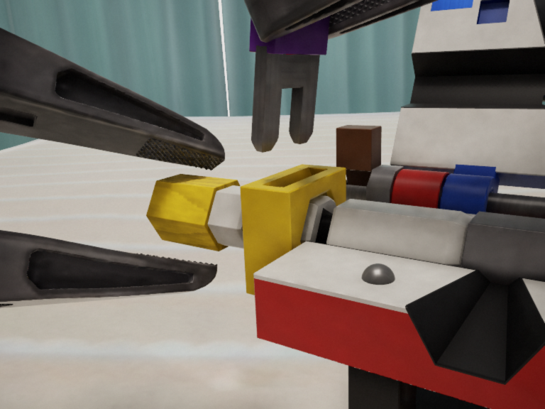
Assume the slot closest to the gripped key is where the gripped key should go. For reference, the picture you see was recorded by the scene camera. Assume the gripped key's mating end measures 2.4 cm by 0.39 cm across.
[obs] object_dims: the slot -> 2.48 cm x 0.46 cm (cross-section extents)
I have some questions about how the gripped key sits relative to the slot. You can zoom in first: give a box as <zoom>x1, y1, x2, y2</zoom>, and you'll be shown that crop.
<zoom>190, 0, 400, 210</zoom>
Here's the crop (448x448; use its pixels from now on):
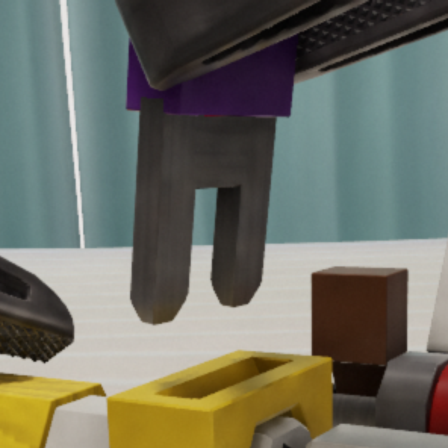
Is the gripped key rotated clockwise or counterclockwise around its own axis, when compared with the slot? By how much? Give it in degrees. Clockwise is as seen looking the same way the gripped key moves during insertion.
4° clockwise
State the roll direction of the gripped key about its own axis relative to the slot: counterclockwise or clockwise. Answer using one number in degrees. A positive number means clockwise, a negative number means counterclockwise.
+4
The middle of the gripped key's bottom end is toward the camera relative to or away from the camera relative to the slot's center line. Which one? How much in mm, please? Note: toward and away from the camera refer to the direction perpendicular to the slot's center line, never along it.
2 mm away
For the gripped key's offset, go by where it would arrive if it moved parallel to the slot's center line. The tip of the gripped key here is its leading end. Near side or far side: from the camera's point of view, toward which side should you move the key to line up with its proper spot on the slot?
Near side
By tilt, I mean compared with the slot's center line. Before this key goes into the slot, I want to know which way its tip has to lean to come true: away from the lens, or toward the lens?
Toward the lens
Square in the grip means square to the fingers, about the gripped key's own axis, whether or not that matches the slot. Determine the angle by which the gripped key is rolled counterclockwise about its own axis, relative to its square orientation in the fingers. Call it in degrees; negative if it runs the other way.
-6
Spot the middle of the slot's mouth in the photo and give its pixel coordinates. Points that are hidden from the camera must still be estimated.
x=228, y=376
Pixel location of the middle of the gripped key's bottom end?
x=198, y=313
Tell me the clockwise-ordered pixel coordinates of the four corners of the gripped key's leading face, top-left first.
x=134, y=323, x=237, y=300, x=254, y=304, x=152, y=327
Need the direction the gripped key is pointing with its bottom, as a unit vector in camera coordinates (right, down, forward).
[-0.06, 0.95, 0.31]
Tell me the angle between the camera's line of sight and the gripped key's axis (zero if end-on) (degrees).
78
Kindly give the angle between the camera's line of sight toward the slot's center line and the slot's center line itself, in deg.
78
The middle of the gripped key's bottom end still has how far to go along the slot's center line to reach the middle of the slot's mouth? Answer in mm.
8 mm
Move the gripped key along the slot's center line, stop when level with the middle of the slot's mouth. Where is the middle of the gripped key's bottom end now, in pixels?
x=200, y=373
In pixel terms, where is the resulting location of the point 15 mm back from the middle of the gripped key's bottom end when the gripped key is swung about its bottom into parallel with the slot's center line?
x=193, y=193
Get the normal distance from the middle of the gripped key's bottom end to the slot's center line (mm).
4
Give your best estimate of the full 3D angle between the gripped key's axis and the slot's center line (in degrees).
7
